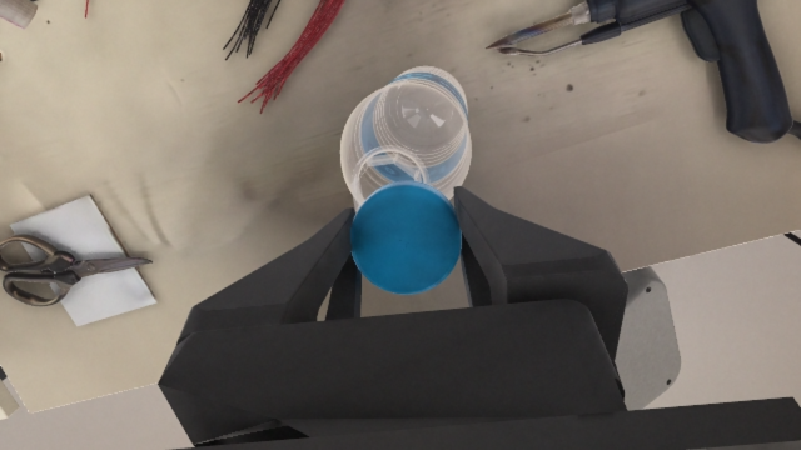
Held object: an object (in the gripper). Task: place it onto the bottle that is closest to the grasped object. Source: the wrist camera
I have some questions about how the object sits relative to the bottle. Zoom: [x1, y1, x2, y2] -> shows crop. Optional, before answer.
[310, 100, 540, 330]
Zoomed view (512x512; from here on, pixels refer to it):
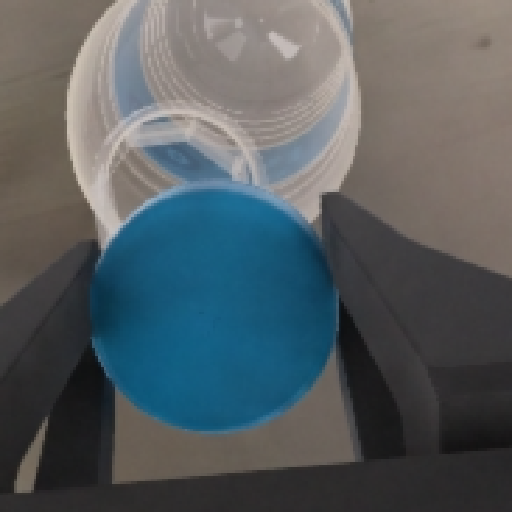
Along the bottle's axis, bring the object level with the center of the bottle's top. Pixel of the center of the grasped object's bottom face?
(236, 222)
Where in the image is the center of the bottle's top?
(169, 209)
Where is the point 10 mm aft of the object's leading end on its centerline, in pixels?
(213, 309)
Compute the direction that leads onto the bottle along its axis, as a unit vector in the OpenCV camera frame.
[0.11, -0.35, 0.93]
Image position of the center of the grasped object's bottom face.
(216, 295)
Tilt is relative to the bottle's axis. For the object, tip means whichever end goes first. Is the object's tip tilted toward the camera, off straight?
No.
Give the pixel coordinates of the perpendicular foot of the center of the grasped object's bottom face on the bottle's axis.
(136, 280)
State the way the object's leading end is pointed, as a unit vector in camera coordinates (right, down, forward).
[0.06, -0.17, 0.98]
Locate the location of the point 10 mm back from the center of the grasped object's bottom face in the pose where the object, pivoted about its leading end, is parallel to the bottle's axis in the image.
(209, 323)
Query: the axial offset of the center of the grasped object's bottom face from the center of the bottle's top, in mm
33 mm
